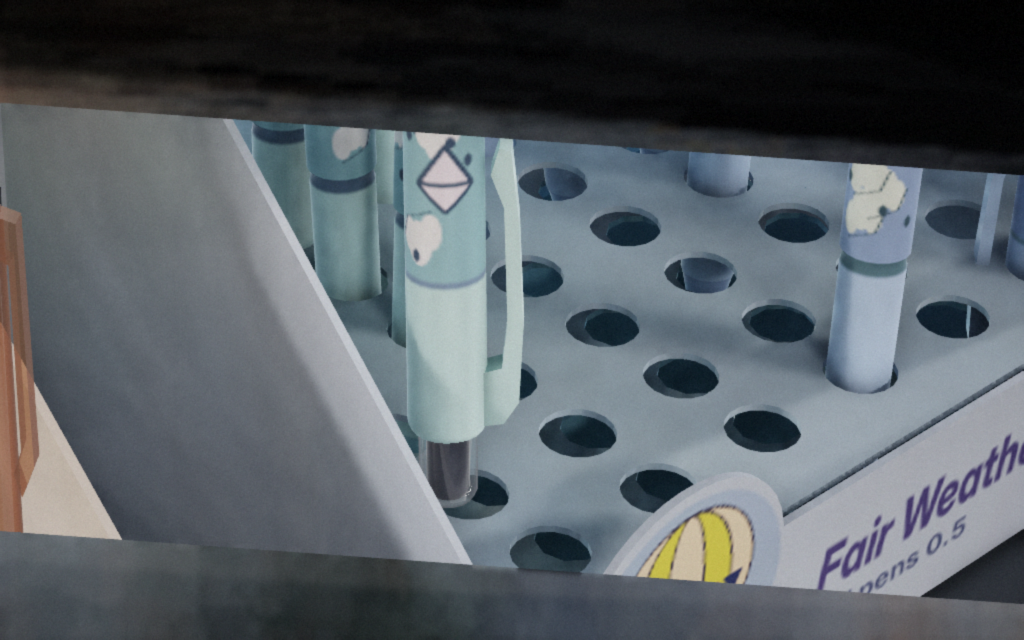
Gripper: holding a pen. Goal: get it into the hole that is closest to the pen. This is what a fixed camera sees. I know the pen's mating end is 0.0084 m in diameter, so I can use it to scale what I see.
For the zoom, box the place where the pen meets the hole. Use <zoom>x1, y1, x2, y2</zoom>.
<zoom>290, 260, 640, 610</zoom>
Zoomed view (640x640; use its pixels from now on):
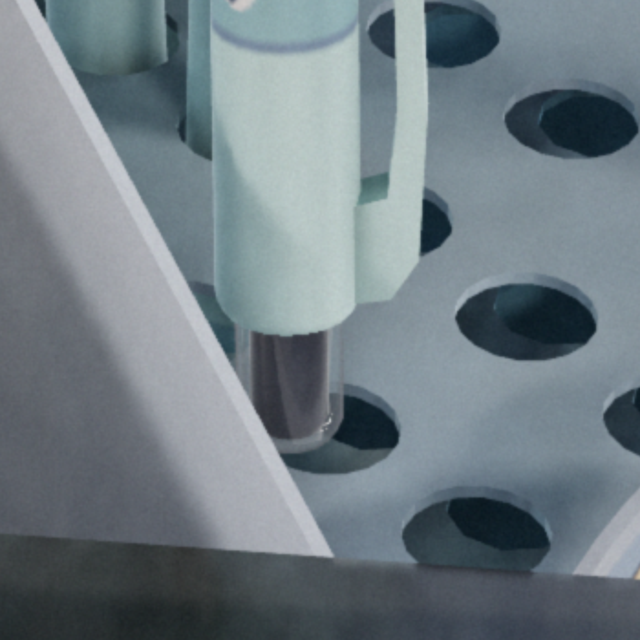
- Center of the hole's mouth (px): (327, 428)
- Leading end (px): (290, 433)
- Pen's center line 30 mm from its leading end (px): (285, 97)
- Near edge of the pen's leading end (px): (289, 461)
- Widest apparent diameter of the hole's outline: 147 px
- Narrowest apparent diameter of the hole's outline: 94 px
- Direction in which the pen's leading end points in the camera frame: [0.00, 0.88, 0.48]
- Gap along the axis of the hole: 2.2 mm
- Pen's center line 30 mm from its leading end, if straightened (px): (297, 128)
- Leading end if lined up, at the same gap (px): (327, 407)
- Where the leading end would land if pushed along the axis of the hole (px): (289, 454)
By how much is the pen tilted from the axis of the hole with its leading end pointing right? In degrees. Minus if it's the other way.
1.9
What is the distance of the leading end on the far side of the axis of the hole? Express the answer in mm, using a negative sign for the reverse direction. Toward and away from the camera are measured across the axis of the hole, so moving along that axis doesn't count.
-3.3
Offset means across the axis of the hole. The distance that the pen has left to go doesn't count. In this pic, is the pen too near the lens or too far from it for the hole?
Too near
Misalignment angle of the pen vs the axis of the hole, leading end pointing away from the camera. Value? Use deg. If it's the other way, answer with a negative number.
-8.2
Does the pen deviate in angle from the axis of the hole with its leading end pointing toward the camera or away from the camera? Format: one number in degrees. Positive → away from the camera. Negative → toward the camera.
-8.2
